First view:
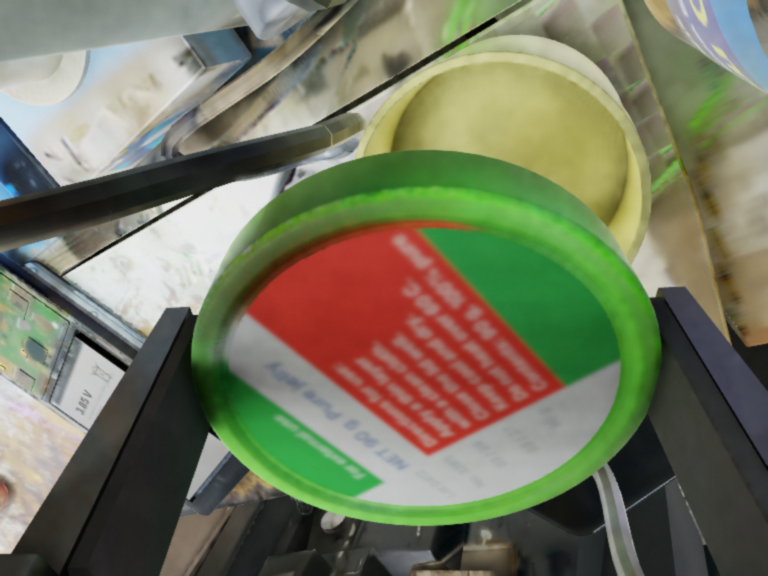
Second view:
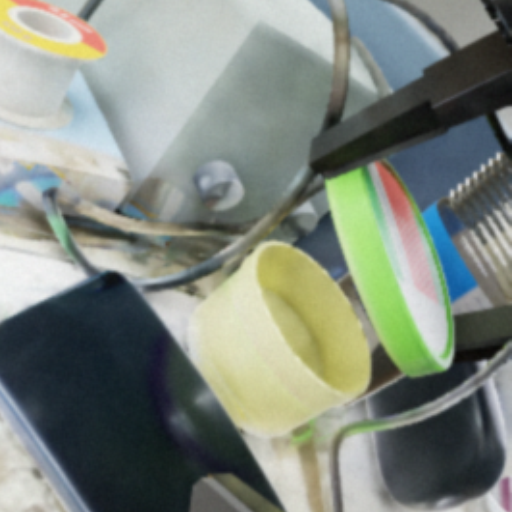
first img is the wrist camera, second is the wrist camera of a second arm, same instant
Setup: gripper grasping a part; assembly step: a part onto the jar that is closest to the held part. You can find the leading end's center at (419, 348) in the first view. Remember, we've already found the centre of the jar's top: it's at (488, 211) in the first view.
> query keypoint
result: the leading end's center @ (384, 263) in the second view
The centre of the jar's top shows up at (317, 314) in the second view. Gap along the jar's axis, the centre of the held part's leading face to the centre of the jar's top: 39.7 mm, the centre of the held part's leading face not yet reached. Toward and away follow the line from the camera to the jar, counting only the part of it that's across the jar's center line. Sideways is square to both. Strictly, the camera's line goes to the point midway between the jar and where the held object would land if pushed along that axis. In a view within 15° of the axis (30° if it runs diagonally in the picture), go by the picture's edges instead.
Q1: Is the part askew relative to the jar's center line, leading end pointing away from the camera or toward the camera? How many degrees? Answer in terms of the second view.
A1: Toward, 1.7°
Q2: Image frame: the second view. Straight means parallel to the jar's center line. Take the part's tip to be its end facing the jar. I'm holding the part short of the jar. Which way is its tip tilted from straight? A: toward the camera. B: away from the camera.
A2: A
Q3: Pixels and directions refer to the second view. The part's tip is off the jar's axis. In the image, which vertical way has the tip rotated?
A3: Up
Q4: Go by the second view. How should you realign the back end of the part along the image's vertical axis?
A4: Tilt it up
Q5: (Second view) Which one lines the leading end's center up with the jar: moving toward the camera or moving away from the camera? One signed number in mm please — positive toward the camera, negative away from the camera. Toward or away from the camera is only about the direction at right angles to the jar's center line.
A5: -11.9
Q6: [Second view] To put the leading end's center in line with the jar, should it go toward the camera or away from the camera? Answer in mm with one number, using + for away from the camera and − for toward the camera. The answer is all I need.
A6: 11.9
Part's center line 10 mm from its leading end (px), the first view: (421, 391)
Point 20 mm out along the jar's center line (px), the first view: (475, 249)
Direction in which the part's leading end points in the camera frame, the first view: [0.03, -0.58, 0.81]
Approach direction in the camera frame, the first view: [0.29, -0.48, 0.83]
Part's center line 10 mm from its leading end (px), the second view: (410, 254)
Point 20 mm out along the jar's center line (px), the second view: (354, 287)
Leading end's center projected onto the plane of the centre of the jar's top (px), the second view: (305, 321)
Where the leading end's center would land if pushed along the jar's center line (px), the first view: (459, 250)
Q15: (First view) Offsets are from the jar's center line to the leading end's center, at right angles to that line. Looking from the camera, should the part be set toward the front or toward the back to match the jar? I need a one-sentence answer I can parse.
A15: It should be set toward the front.
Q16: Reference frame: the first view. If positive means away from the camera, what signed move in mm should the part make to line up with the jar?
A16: -11.5 mm
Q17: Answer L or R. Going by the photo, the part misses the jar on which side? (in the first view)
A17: L
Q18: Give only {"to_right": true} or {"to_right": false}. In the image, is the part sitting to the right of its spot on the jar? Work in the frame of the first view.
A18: {"to_right": false}
